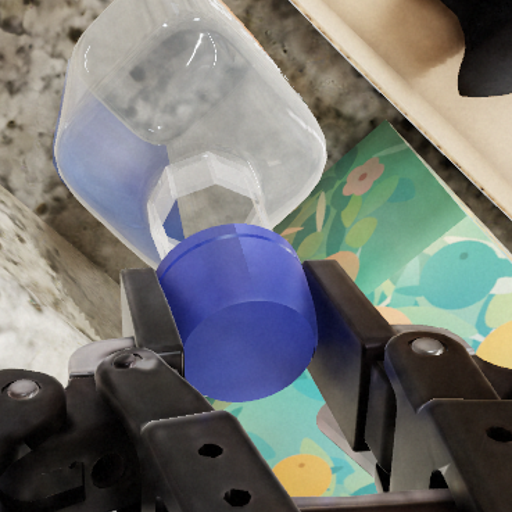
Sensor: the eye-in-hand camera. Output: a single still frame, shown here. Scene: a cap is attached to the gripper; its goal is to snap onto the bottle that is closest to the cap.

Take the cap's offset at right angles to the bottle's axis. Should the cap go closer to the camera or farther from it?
Closer
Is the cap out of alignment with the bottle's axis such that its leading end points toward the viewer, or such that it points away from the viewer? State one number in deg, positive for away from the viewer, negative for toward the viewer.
-10
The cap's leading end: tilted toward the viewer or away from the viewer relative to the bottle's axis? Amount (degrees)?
10 degrees toward
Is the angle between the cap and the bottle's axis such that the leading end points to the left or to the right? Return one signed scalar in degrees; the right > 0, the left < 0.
-1
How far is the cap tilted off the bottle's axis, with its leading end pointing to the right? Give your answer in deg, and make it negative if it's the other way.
-1
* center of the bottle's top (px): (212, 234)
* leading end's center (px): (225, 284)
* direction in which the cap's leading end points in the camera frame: [-0.06, -0.53, 0.85]
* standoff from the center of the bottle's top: 7.0 mm
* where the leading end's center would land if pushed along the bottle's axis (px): (220, 269)
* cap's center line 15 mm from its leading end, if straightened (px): (235, 320)
